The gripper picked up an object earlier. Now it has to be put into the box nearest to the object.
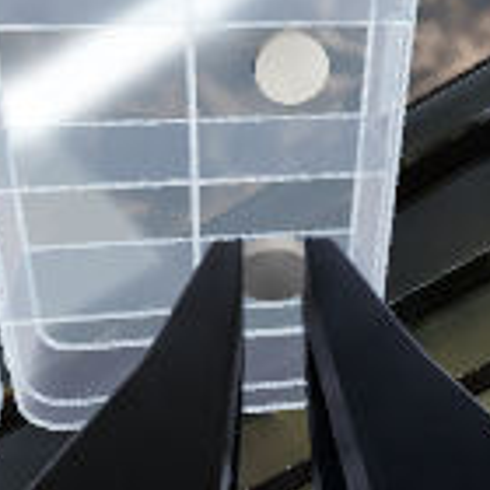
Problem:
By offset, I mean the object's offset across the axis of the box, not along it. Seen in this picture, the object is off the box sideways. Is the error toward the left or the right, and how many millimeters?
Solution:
Toward the left, 3.8 mm
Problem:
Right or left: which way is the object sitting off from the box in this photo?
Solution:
left
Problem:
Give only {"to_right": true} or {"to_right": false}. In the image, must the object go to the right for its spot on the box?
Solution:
{"to_right": true}
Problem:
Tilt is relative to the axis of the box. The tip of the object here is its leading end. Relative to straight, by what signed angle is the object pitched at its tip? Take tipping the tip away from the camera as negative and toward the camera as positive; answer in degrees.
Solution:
+10.9°
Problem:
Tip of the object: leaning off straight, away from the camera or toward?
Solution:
Toward
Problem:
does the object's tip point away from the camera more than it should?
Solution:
no
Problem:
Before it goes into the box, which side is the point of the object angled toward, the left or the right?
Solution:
It's angled toward the right.
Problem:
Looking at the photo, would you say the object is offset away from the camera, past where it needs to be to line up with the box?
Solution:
No
